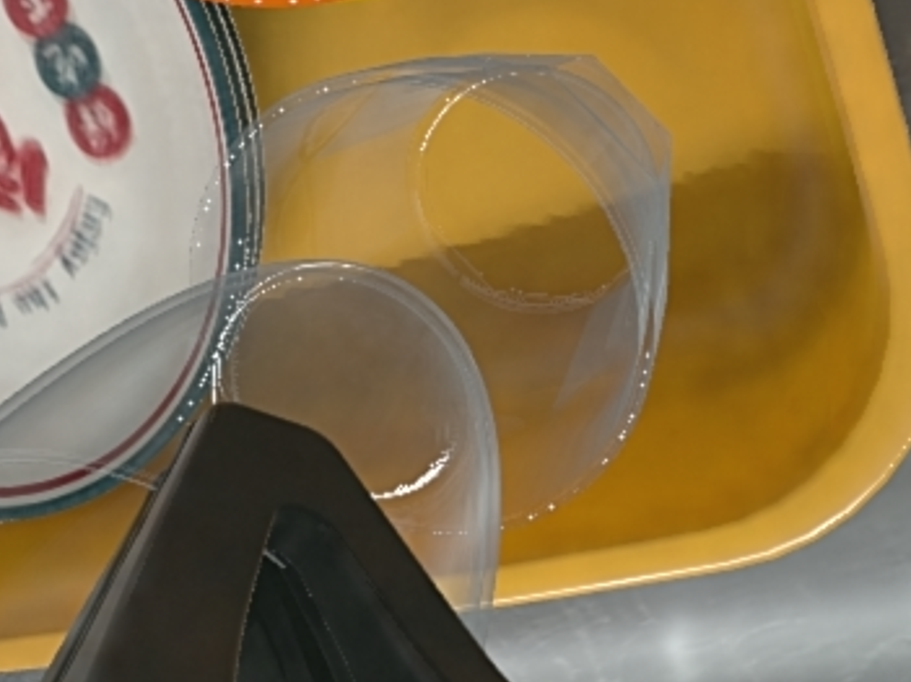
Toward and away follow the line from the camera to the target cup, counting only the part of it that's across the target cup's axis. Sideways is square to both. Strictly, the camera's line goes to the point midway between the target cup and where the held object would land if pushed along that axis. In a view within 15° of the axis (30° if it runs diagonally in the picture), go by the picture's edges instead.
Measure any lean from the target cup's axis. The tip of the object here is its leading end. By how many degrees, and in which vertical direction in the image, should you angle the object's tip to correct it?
6° down
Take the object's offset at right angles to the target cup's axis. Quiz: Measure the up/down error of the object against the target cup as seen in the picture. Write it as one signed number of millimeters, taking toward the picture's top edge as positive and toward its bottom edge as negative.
-2 mm
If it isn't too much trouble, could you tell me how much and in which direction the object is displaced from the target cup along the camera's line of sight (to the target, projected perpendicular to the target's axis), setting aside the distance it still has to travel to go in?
12 mm away from the camera
